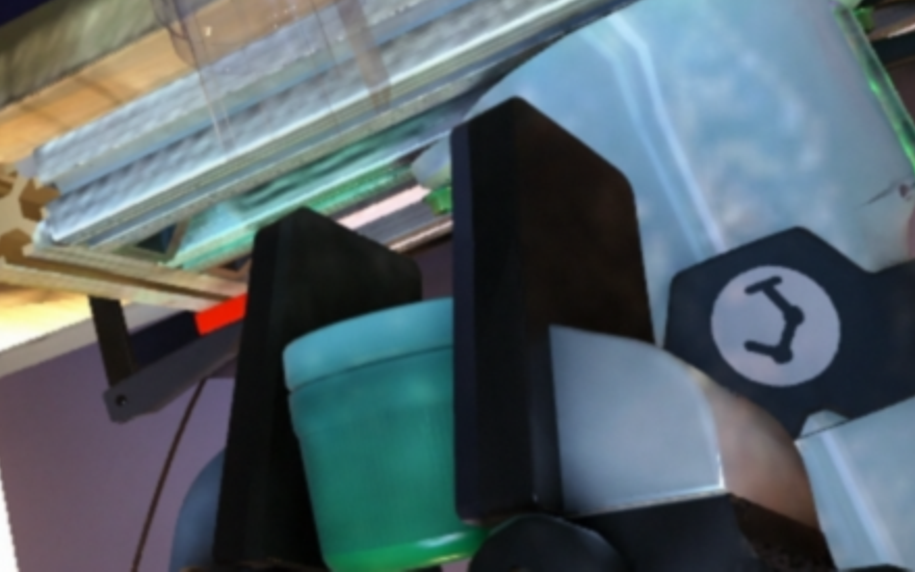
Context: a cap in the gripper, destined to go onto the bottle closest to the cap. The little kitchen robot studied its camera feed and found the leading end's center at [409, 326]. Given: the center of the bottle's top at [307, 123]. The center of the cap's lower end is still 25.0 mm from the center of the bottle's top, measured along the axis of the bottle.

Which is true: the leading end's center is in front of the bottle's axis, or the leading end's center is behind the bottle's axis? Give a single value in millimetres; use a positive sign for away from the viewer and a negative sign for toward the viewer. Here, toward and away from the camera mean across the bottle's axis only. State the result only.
-2
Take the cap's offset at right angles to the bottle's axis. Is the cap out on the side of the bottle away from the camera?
No
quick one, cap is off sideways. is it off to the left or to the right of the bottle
to the right
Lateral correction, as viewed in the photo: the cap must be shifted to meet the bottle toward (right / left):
Left
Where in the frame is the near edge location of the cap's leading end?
[404, 303]
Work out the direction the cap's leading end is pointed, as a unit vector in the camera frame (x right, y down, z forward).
[-0.20, -0.92, 0.34]
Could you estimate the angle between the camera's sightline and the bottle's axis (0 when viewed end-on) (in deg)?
67
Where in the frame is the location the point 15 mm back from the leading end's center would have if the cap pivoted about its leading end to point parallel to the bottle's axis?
[464, 478]
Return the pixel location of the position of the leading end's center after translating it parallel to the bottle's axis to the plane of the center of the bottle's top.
[331, 107]
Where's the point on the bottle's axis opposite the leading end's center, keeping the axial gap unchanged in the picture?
[382, 338]
